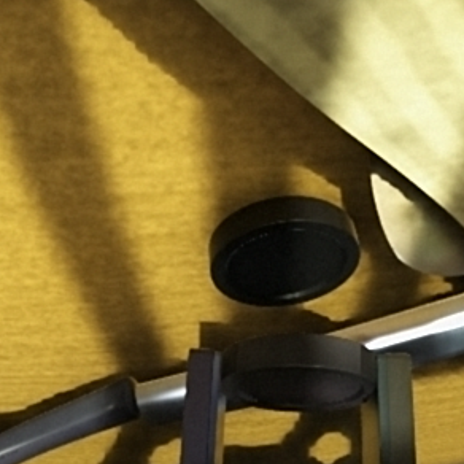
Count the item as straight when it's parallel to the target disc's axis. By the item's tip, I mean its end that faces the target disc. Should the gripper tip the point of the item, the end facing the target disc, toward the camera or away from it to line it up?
Away from it
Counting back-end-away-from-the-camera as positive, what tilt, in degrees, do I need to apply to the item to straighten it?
-5 degrees
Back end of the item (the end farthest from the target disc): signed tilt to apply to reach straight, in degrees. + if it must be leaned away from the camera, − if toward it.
-5°
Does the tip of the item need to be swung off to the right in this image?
No.
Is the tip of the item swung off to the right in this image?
Yes.
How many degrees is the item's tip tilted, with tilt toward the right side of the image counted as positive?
10°
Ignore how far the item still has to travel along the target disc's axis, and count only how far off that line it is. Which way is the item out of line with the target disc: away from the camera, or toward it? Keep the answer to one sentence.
It is out of line away from the camera.
